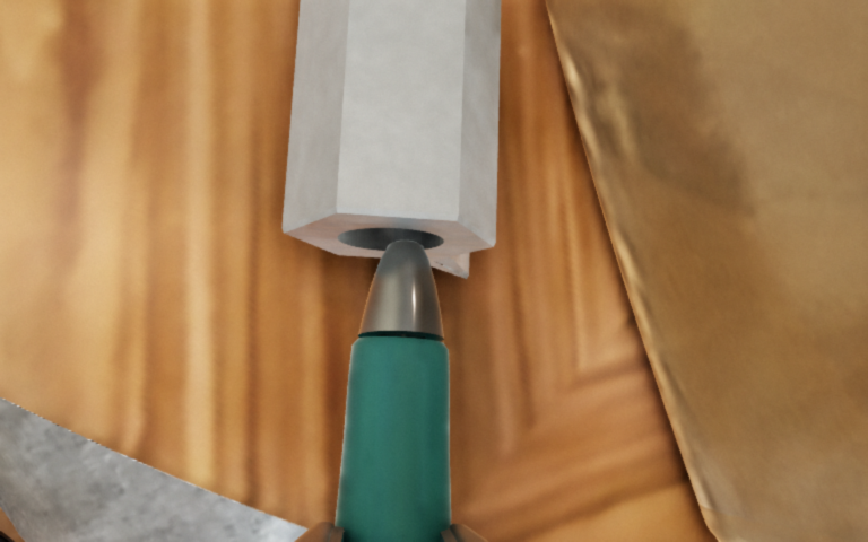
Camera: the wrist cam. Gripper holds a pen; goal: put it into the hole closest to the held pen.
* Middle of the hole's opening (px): (390, 240)
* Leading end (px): (405, 243)
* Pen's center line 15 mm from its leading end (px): (399, 386)
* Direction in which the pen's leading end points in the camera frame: [0.03, -0.97, 0.25]
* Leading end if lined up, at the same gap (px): (390, 251)
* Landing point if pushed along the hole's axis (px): (406, 232)

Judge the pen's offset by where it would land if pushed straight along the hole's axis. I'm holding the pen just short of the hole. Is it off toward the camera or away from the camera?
It's off toward the camera.

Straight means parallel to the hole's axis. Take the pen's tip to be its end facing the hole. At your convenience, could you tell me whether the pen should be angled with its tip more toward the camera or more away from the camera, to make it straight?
Toward
